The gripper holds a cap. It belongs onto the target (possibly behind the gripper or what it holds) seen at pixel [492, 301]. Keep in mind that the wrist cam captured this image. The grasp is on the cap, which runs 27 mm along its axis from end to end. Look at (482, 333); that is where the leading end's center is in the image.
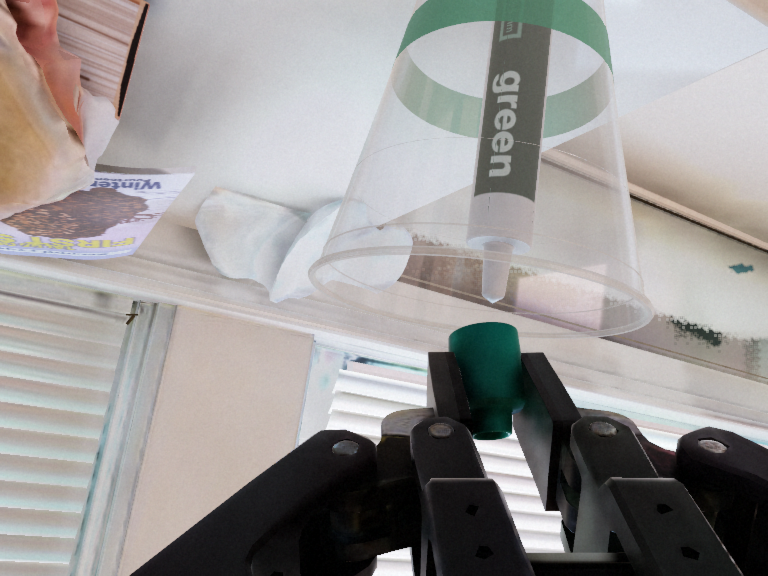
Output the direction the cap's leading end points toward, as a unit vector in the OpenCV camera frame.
[-0.01, -0.89, 0.45]

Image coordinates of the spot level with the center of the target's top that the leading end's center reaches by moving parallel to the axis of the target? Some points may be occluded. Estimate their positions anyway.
(486, 300)

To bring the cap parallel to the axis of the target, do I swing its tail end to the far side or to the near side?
Far side

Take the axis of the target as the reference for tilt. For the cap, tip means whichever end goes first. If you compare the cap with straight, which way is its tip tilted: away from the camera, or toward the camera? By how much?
Away from the camera, 13 degrees

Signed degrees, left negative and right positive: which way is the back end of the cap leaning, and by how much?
+10°

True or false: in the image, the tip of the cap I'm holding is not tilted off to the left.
False

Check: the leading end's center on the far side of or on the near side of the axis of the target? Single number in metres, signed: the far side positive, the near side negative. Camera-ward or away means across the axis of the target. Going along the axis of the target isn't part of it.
0.0002

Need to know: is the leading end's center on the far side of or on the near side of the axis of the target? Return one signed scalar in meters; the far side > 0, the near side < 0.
0.0002

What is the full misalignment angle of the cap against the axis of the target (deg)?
17
